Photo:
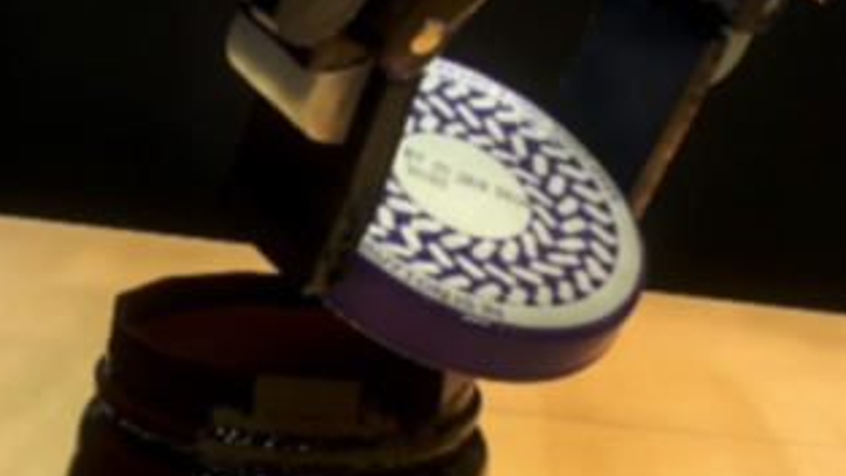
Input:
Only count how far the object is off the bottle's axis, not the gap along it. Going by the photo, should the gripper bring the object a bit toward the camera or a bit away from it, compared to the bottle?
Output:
A bit away from the camera, 3.9 mm.
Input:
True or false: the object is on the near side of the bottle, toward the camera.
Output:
True
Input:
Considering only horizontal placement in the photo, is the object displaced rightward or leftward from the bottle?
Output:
It's displaced rightward.
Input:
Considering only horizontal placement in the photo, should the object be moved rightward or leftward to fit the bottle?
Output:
It should be moved leftward.
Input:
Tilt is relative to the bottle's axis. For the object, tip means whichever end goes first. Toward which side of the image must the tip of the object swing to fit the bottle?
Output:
Right
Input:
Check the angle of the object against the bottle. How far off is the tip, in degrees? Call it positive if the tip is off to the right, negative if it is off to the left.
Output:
-20°
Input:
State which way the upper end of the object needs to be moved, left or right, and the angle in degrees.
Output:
Left, 20 degrees
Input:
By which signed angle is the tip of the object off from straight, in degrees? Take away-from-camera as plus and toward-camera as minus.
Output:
+26°
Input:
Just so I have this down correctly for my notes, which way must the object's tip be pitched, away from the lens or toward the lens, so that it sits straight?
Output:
Toward
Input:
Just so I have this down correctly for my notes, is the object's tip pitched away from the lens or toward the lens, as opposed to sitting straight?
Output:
Away
